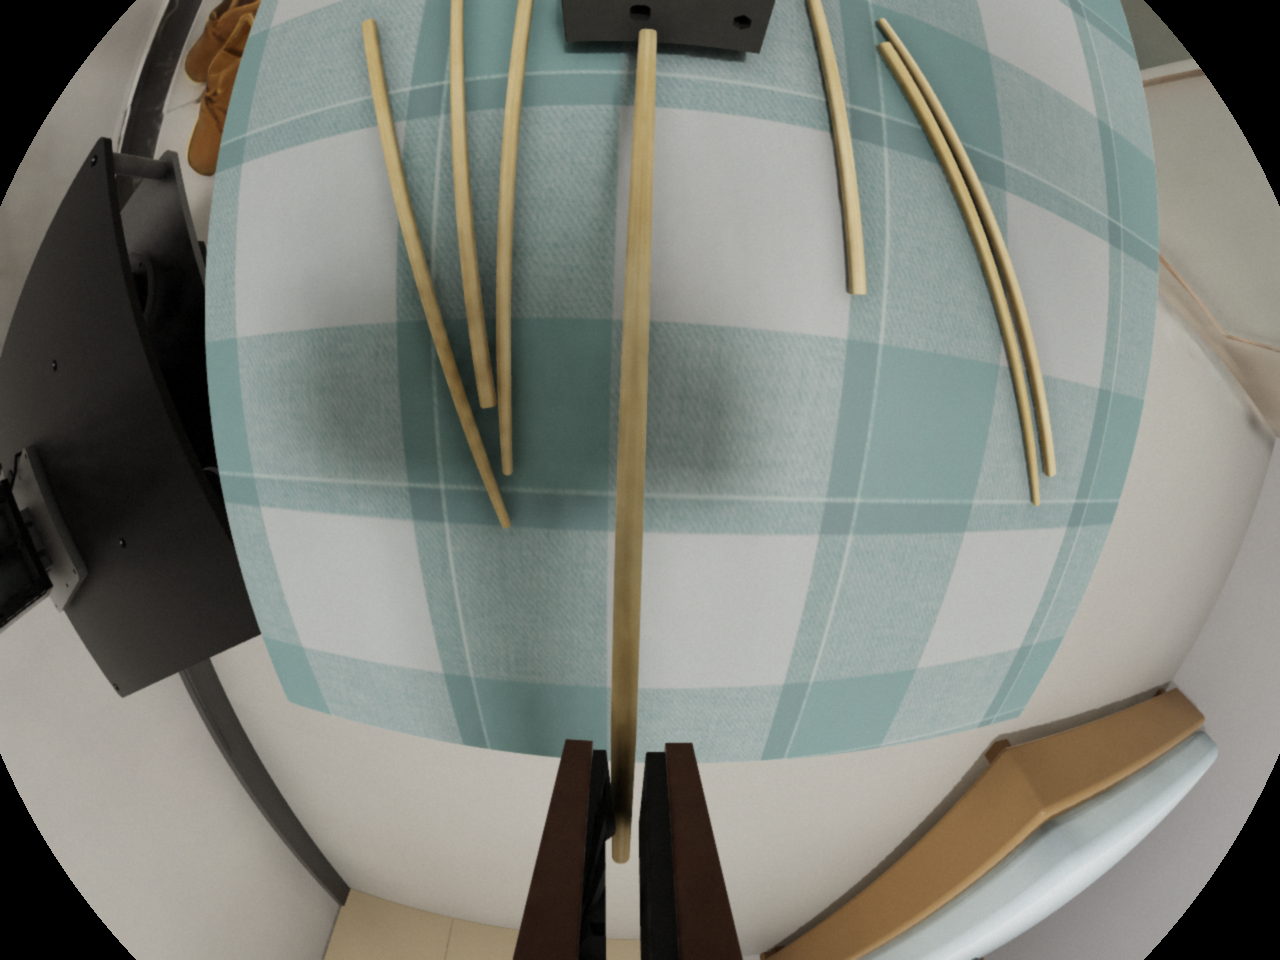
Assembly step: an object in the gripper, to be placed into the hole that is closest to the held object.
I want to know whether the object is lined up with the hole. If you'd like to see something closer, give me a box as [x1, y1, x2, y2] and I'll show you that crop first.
[610, 0, 710, 100]
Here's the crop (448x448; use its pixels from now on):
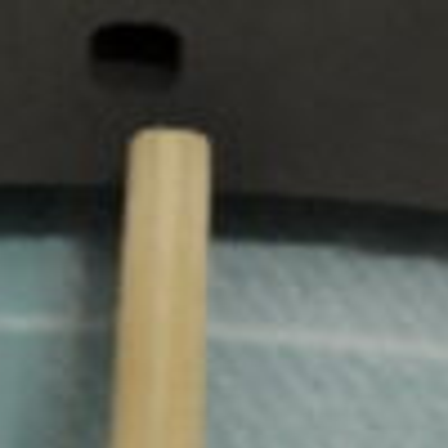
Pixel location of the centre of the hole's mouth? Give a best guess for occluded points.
(135, 57)
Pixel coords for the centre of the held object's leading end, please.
(169, 155)
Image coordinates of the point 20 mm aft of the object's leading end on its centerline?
(162, 306)
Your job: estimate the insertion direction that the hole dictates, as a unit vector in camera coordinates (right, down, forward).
[0.03, -1.00, 0.07]
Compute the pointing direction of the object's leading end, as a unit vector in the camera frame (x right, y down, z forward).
[0.03, -0.99, 0.11]
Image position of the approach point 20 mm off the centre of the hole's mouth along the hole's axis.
(125, 206)
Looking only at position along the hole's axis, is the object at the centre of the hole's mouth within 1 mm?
No
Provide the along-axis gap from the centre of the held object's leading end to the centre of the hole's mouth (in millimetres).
5
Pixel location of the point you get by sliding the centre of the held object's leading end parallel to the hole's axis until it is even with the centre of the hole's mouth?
(170, 118)
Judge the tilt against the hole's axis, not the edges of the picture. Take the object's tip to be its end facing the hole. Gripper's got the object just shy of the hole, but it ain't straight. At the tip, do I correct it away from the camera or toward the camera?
Toward
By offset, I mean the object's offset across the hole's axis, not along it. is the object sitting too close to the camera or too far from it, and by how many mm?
too far from the camera, 5 mm
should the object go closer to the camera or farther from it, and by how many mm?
closer to the camera, 5 mm
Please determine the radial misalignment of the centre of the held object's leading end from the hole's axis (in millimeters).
6
